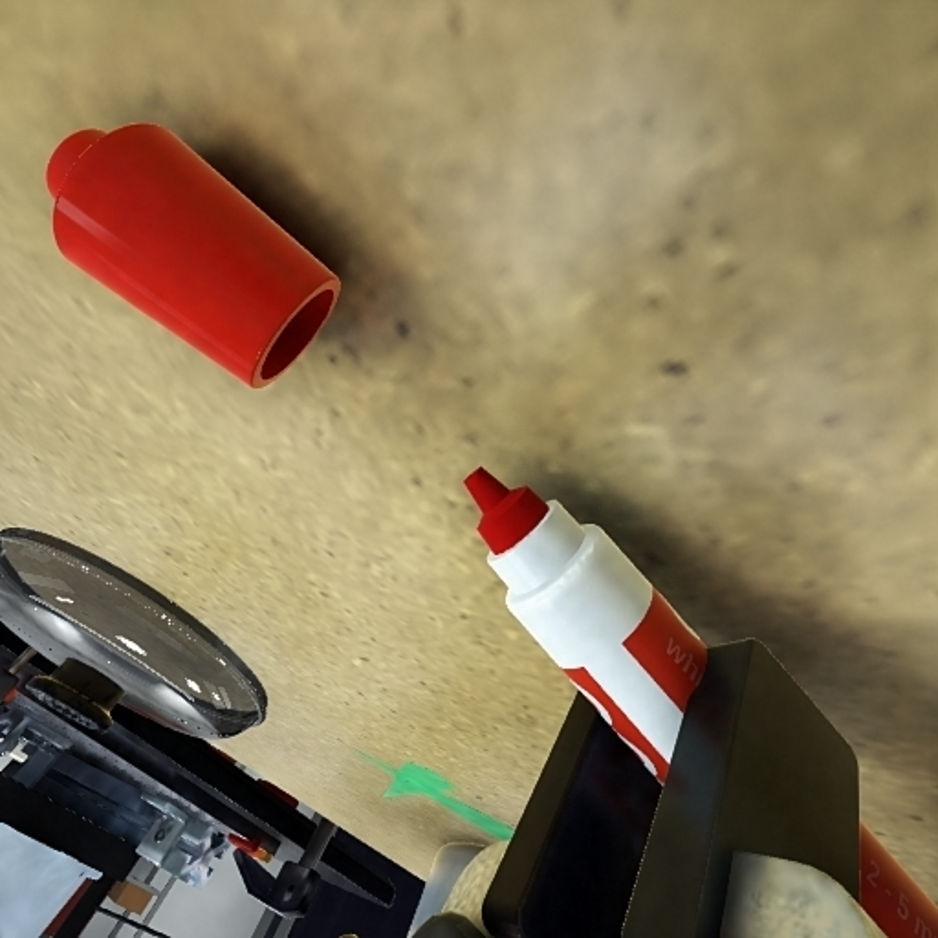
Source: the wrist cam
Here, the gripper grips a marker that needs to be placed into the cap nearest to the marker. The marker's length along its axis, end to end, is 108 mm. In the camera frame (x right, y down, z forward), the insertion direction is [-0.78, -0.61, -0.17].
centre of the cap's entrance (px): [298, 335]
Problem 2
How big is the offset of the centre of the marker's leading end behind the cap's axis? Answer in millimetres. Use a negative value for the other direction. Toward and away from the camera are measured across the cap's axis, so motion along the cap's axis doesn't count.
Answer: 3.0
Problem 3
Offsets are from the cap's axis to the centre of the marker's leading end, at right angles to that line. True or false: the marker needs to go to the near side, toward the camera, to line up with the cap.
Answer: True
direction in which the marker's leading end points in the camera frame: [-0.66, -0.75, -0.05]
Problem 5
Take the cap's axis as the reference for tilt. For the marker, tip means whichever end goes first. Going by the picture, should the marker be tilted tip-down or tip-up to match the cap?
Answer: tip-down
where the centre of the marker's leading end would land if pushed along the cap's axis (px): [301, 341]
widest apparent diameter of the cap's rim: 113 px
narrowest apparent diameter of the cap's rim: 28 px
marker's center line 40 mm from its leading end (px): [665, 693]
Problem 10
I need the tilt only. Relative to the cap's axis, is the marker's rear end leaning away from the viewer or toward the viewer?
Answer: toward
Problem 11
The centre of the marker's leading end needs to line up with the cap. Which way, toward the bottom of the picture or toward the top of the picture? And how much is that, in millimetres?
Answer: up, 0.4 mm
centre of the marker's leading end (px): [471, 474]
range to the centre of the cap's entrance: 6.6 cm
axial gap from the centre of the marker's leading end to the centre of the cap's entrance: 27.2 mm
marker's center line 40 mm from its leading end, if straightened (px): [685, 640]
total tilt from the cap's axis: 12.6 degrees
